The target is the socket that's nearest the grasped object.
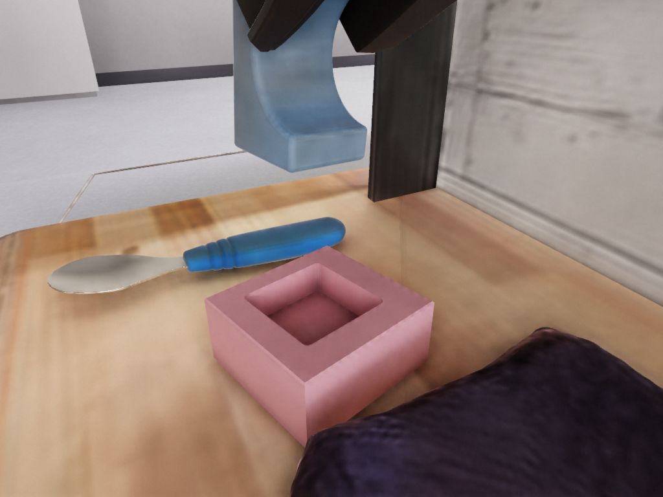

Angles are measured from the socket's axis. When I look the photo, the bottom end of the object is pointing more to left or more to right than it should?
left

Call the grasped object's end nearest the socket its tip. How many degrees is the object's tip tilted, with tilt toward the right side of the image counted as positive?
-5°
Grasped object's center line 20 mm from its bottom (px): [302, 87]
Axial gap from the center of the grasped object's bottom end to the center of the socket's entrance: 44.0 mm
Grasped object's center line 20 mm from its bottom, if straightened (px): [296, 87]
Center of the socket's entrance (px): [312, 299]
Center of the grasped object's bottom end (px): [299, 153]
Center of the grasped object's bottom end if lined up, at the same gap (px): [309, 171]

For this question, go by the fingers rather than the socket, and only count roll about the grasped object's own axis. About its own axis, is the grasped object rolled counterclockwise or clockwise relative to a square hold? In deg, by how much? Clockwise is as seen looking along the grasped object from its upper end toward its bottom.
0°
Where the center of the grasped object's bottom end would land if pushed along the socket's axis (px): [303, 272]

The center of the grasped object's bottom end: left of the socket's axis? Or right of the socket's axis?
Left

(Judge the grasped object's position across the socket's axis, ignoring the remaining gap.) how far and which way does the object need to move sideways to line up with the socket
2.8 mm right

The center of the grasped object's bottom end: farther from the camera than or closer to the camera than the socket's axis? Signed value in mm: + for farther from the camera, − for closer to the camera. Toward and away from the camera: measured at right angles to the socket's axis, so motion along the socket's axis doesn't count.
16.7

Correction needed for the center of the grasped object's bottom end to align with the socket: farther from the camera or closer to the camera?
Closer
